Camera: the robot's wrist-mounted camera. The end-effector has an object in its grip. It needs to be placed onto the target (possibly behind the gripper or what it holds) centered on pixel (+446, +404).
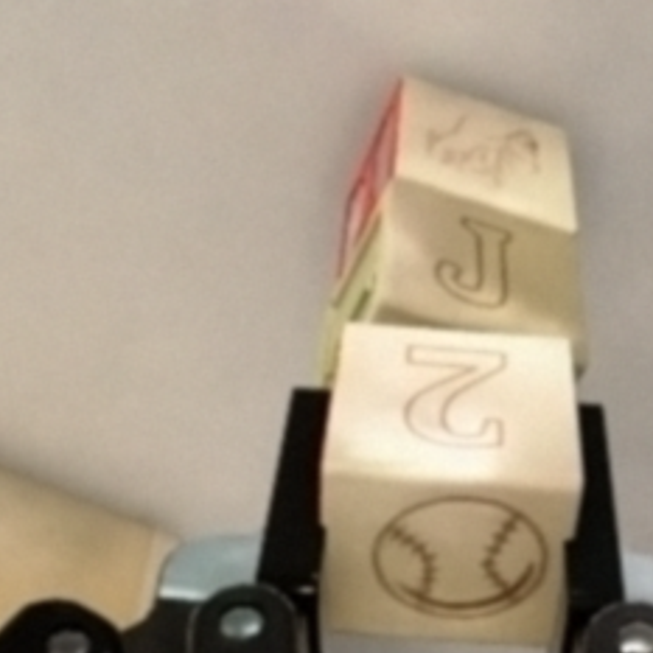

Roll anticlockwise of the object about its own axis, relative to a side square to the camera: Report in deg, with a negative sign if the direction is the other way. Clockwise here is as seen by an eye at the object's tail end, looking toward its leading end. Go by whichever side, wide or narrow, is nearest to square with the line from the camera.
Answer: -3
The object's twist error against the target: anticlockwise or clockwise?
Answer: The twist error is anticlockwise.
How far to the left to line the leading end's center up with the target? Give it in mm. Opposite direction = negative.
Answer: 0.4
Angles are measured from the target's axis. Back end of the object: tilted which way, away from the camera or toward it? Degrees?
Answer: Toward the camera, 6°
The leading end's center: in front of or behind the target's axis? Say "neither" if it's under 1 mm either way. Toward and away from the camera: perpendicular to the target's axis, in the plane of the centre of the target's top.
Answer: In front
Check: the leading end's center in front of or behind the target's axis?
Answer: In front
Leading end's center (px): (449, 413)
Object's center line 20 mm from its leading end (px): (445, 510)
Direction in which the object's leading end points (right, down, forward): [0.01, -0.37, 0.93]
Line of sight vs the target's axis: 44°
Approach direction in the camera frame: [0.00, -0.47, 0.88]
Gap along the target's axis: 3.9 mm
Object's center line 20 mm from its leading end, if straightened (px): (447, 522)
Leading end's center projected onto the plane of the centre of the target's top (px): (449, 393)
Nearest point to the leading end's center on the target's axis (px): (445, 424)
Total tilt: 6°
